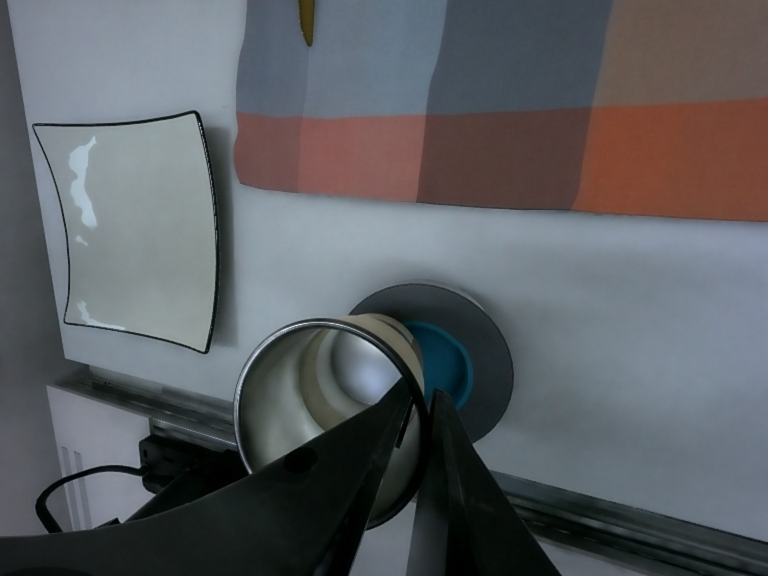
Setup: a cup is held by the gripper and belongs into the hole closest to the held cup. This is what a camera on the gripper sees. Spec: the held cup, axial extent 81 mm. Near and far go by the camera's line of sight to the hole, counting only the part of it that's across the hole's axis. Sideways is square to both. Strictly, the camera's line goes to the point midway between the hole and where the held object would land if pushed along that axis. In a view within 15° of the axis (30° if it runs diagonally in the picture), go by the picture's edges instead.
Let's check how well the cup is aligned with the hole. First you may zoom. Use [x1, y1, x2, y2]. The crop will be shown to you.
[250, 270, 500, 520]
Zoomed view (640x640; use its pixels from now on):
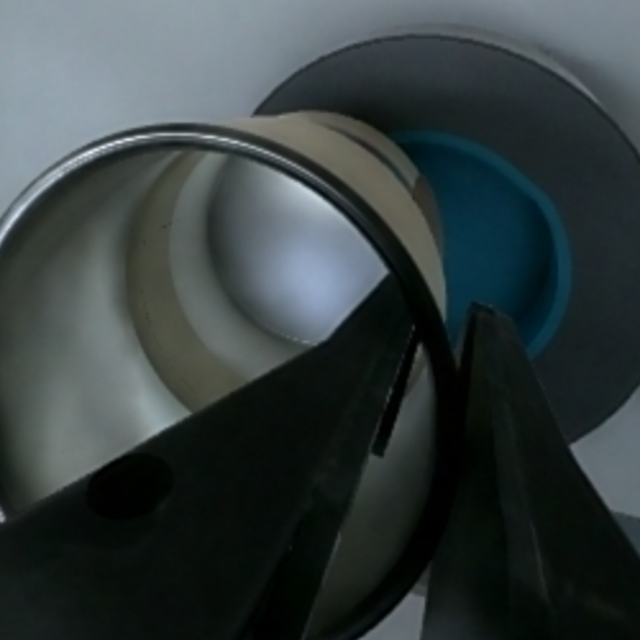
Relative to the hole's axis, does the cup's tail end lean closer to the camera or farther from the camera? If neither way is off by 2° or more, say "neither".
Closer
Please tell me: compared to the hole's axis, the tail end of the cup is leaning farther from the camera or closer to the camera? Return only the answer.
Closer
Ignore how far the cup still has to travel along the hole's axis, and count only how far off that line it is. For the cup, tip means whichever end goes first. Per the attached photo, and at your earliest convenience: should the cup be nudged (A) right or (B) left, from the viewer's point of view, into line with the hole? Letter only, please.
A
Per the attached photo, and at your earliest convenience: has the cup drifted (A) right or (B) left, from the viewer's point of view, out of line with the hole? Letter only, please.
B
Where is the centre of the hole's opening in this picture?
(423, 261)
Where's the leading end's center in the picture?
(317, 229)
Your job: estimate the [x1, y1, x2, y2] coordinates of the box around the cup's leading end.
[210, 114, 433, 346]
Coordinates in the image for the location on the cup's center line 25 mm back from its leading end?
(292, 261)
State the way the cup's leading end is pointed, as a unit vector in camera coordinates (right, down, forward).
[0.20, 0.01, 0.98]
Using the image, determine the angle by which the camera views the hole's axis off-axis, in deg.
28
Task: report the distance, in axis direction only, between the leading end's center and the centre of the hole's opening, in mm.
5.3
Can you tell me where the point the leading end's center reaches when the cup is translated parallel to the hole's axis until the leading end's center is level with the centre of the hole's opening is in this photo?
(322, 221)
